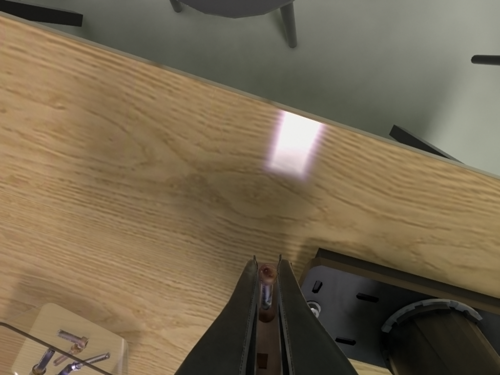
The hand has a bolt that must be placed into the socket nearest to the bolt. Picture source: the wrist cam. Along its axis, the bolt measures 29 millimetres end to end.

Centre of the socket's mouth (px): (266, 313)
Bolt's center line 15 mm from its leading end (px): (266, 288)
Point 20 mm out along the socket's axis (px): (260, 291)
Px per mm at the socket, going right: 2.0
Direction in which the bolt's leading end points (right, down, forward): [0.00, 0.76, 0.64]
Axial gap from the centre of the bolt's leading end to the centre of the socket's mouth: 0.0023 m
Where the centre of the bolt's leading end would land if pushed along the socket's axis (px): (266, 308)
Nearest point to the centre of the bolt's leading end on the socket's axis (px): (265, 311)

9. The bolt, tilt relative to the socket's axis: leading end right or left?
Left

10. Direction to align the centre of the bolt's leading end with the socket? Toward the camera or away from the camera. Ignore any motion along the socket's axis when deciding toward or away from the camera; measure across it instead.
Toward
